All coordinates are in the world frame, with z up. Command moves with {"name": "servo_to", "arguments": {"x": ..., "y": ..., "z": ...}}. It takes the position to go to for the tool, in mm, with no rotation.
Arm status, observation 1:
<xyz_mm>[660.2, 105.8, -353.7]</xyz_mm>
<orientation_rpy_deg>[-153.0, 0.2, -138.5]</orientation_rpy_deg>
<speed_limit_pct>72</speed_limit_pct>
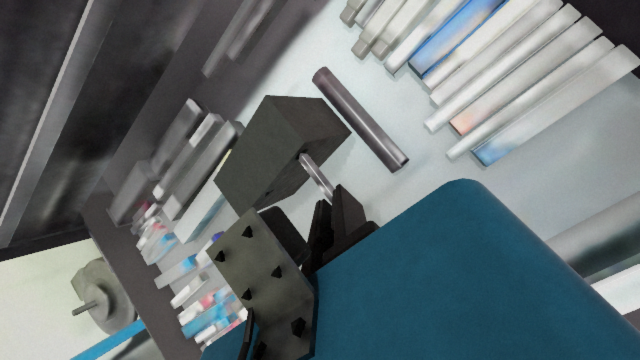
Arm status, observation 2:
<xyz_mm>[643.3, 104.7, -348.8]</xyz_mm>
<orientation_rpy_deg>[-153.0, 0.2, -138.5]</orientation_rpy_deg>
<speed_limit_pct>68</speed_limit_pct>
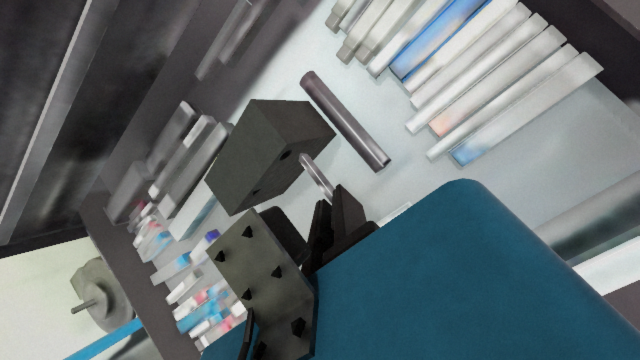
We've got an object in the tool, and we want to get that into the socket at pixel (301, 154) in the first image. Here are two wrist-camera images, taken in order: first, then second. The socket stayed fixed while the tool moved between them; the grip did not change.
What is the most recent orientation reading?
[-153.0, 0.2, -138.5]
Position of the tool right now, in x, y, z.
[643.3, 104.7, -348.8]
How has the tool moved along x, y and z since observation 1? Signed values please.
[-16.9, -1.1, 4.9]
